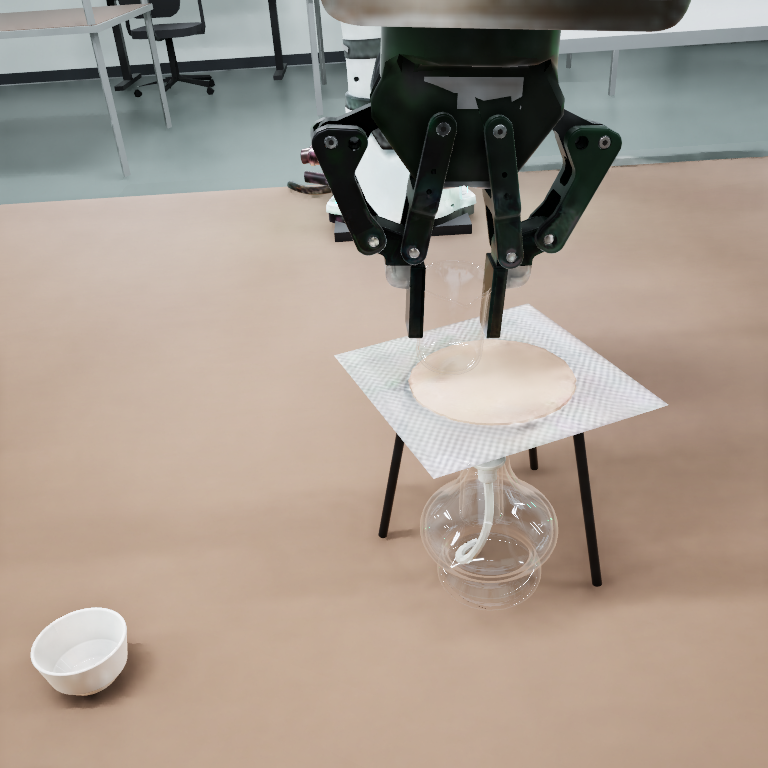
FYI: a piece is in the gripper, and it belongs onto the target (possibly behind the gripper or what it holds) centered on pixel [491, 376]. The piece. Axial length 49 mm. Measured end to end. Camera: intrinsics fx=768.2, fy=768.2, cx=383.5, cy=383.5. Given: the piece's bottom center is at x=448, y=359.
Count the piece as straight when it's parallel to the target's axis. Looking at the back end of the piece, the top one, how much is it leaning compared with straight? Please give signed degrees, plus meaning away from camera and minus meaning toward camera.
-7°
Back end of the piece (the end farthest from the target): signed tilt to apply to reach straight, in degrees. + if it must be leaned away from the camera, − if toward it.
7°
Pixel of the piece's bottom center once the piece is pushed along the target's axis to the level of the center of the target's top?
x=448, y=366
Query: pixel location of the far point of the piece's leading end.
x=449, y=343
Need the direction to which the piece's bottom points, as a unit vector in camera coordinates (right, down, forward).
[-0.02, 0.79, 0.62]
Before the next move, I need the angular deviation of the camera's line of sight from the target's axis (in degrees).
60 degrees
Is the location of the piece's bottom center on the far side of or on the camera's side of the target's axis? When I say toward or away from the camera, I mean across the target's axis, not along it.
Far side
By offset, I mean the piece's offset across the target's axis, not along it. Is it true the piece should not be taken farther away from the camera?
Yes
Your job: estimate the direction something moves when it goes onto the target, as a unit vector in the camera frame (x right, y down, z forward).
[0.06, 0.86, 0.51]
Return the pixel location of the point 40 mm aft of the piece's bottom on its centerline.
x=454, y=294
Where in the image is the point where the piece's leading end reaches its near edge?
x=447, y=377
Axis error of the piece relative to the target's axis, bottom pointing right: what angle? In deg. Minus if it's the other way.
-5
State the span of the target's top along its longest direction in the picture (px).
165 px
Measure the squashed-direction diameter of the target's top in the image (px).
84 px
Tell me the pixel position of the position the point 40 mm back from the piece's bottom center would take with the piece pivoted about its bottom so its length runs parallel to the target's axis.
x=447, y=290
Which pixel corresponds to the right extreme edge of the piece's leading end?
x=477, y=361
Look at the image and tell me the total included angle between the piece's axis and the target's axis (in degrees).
9 degrees
